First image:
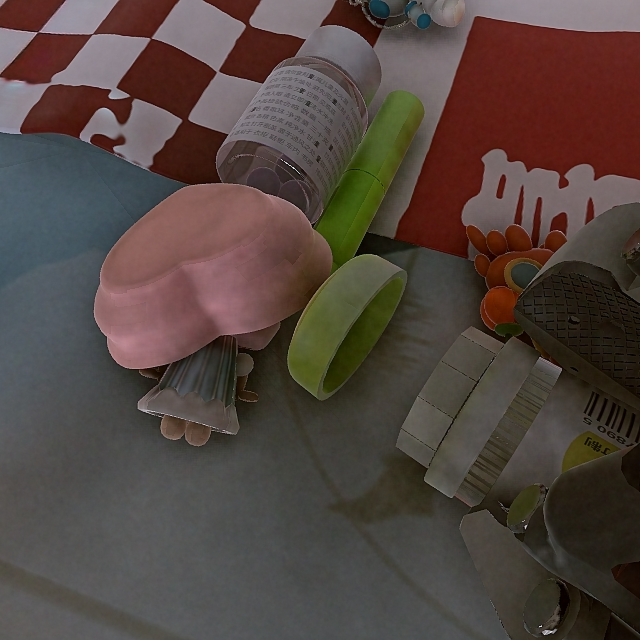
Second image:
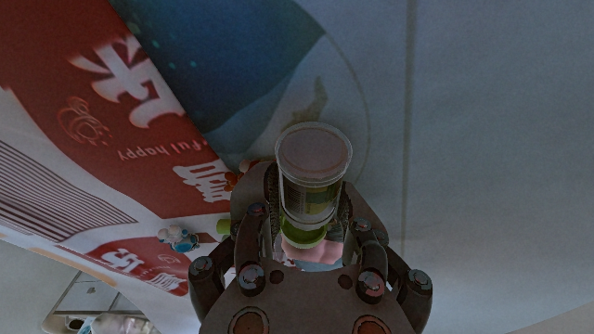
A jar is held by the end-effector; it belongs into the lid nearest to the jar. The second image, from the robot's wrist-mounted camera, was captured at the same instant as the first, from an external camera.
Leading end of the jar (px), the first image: (435, 388)
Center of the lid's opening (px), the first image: (364, 336)
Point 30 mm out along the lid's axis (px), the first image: (457, 398)
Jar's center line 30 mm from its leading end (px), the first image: (544, 455)
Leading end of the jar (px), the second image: (307, 208)
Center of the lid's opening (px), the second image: (304, 221)
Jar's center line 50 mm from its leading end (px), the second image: (311, 172)
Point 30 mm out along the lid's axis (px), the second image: (305, 202)
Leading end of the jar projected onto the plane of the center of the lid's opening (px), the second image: (306, 223)
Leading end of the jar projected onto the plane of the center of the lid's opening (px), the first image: (360, 338)

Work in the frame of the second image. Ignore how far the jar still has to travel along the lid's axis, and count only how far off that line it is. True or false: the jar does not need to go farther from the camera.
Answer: False

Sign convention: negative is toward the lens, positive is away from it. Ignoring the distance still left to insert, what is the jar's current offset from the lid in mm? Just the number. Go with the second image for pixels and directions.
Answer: -2

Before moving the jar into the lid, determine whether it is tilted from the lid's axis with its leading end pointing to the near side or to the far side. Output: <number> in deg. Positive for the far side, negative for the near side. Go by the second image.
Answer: +6

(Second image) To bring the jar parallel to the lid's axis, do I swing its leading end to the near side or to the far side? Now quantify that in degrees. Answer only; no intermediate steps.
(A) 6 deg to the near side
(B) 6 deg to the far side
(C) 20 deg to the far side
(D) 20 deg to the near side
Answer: A

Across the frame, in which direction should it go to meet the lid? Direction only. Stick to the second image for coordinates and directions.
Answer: left
